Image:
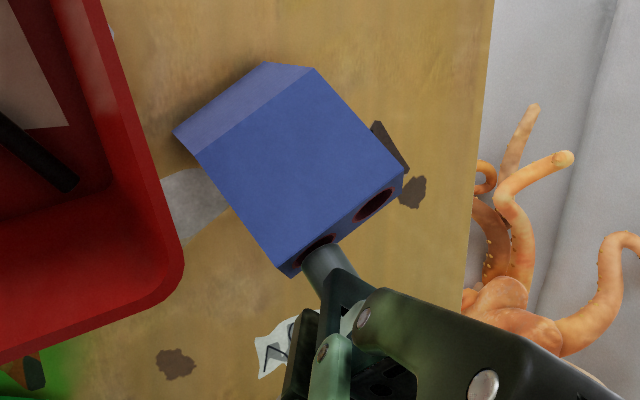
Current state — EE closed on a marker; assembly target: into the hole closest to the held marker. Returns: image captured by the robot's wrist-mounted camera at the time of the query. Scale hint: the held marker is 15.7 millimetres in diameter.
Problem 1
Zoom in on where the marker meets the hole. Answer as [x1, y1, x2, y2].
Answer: [250, 210, 350, 310]
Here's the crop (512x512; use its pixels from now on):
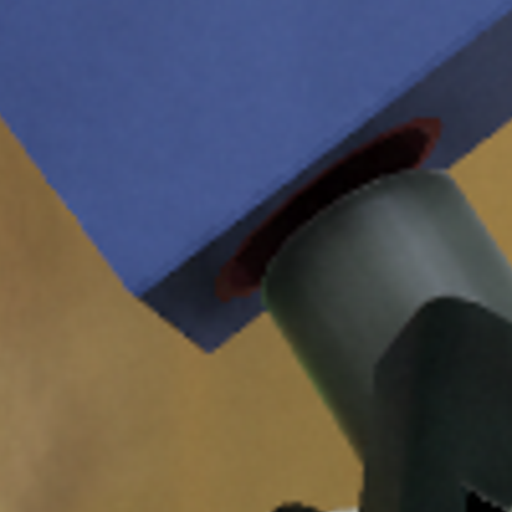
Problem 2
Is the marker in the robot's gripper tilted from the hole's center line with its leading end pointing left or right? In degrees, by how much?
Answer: right, 5°
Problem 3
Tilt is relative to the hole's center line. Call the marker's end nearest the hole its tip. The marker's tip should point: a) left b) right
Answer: a
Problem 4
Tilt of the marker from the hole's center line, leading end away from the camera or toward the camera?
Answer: away
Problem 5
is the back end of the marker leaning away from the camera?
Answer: no
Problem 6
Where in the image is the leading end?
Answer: (349, 226)
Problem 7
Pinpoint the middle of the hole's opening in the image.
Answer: (329, 209)
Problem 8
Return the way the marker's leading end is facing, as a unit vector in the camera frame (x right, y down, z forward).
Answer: [-0.52, -0.76, 0.39]
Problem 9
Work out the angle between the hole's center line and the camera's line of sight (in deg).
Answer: 77°
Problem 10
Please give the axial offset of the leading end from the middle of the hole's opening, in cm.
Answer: 0.18 cm
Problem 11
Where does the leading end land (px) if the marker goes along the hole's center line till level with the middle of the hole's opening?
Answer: (333, 205)
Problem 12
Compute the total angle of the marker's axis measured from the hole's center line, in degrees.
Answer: 7°
